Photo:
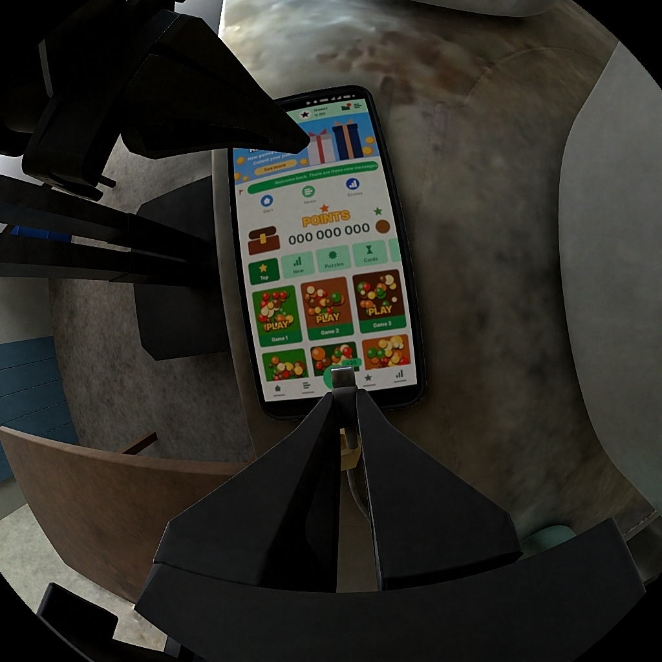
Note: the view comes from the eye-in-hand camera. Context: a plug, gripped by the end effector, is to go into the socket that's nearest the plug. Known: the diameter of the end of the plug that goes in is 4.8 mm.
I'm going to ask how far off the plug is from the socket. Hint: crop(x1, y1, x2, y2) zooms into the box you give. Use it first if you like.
crop(290, 380, 400, 490)
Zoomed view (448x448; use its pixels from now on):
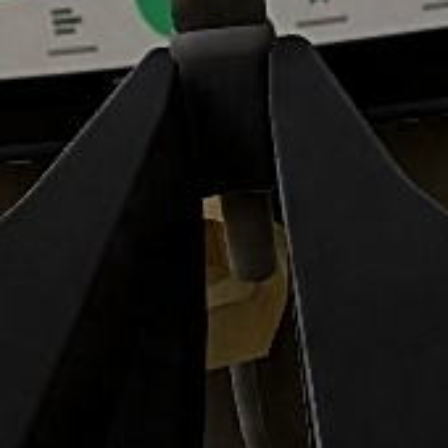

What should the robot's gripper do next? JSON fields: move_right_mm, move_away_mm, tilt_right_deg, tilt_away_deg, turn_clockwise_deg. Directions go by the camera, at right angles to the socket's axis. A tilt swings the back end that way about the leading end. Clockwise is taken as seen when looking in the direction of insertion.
{"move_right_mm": -4.8, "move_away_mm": 4.7, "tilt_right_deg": -5, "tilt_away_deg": -14, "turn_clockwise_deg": 0}
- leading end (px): x=254, y=266
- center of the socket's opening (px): x=200, y=252
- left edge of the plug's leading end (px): x=230, y=271
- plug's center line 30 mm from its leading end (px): x=219, y=18
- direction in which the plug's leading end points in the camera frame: [0.14, 0.92, 0.37]
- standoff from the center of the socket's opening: 2 mm
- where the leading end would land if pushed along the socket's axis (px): x=257, y=276
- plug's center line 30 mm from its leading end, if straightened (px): x=207, y=81
